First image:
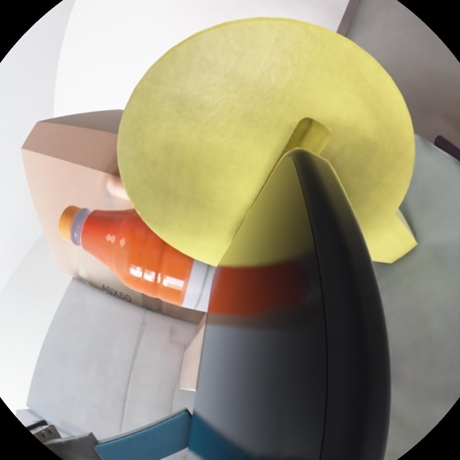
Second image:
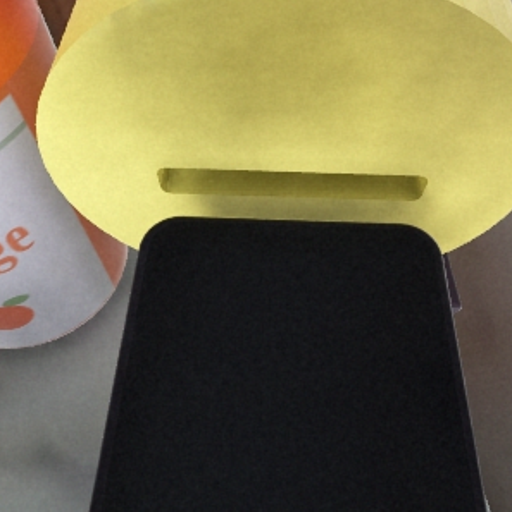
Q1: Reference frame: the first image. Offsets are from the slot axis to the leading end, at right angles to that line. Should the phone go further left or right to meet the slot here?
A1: right
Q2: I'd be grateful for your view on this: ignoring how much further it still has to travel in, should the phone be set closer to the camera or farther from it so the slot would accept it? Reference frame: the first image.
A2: farther
